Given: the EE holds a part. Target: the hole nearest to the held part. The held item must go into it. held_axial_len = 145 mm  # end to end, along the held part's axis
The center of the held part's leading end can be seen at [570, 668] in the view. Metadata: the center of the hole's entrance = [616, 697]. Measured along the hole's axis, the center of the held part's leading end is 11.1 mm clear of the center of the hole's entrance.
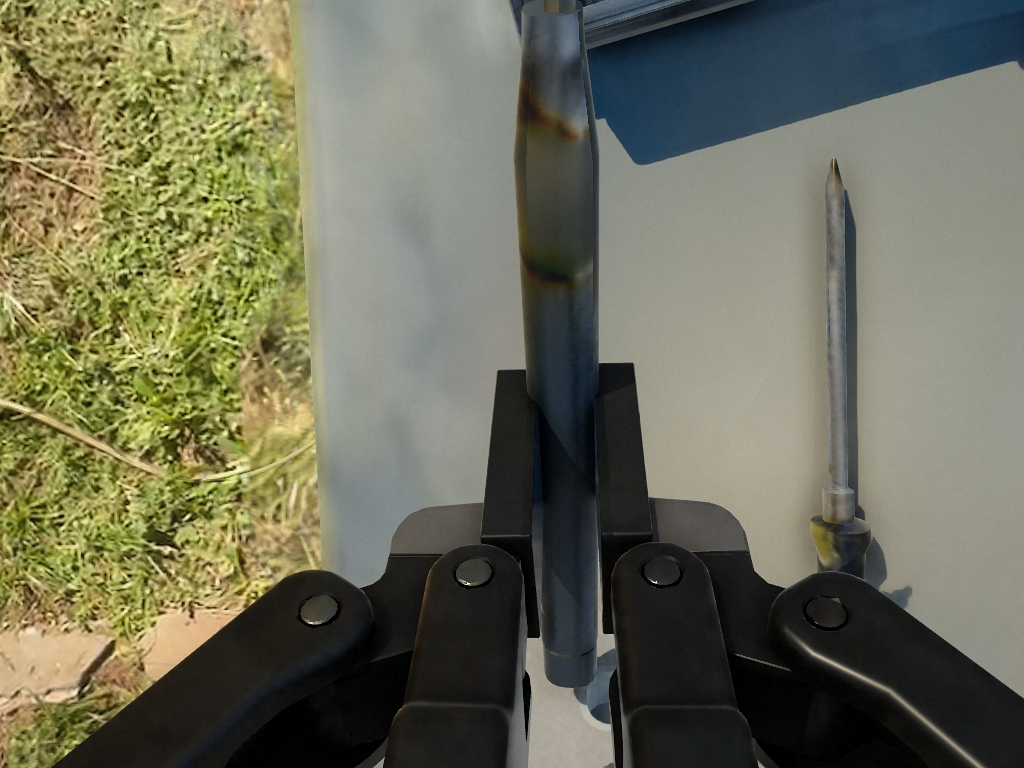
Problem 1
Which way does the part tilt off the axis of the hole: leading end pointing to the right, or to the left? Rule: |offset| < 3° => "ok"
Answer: ok

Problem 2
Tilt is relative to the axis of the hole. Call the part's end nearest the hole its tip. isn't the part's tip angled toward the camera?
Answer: yes

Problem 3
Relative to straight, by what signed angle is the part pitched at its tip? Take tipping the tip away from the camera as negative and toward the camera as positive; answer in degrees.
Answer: +3°

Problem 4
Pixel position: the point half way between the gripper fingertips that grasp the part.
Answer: [566, 419]

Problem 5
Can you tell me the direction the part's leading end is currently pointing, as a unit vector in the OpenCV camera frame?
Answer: [0.05, 0.79, 0.61]

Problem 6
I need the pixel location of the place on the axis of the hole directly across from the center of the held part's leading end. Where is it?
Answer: [617, 668]

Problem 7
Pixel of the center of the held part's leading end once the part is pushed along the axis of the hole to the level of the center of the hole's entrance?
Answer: [571, 697]

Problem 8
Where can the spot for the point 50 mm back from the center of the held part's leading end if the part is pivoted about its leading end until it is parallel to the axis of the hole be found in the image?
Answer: [564, 503]
